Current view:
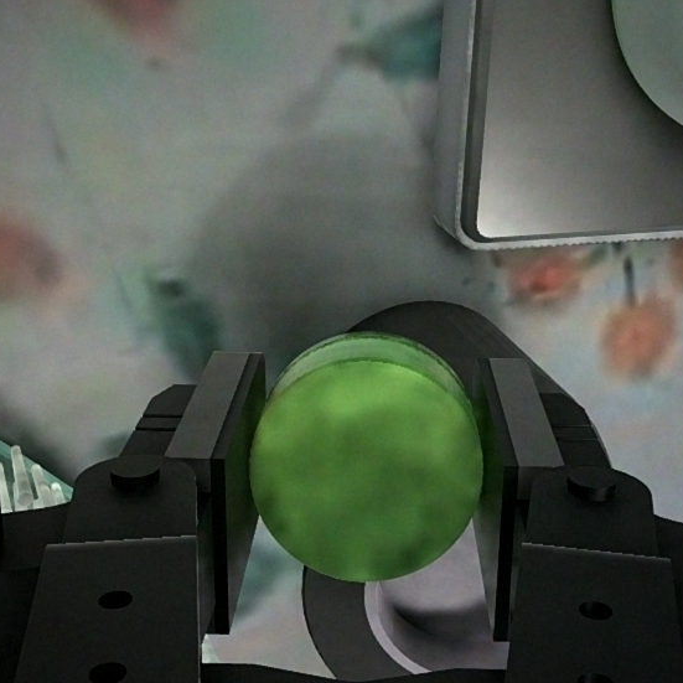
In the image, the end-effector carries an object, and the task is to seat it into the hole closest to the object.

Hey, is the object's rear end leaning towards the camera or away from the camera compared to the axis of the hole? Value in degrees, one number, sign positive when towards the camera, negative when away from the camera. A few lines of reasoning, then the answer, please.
If it were straight, the object would be seen about 26° from end-on
It's seen about 16° from end-on
Its rear end leans 26 - 16 = 10° towards the camera, so its leading end points away from the camera
=> 10
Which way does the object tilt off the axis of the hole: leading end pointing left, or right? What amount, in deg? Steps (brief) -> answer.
Leading end at (368, 437)
10 mm back along its center line: (367, 458)
If it were straight, that would be at (367, 470)
The difference has a component of 0.7 px right
At about 7.58 px/mm, that's 0.7 / 7.58 = 0.1 mm
Its rear end leans asin(0.1 / 10) = 1° that way, so its leading end points left
=> left, 1°
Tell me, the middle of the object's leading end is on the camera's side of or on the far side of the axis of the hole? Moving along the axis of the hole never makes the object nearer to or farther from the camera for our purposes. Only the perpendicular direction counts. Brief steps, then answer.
Leading end at (368, 437), hole at (475, 597)
Gap along the axis ≈ 14.9 mm
Pushed straight in, it lands at (370, 394)
Its miss has a component of 207.6 px towards the camera
Scale that way ≈ 5.56 px/mm
Offset = 207.6 / 5.56 = 37.3 mm
=> camera's side
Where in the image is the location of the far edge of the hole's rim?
(478, 679)
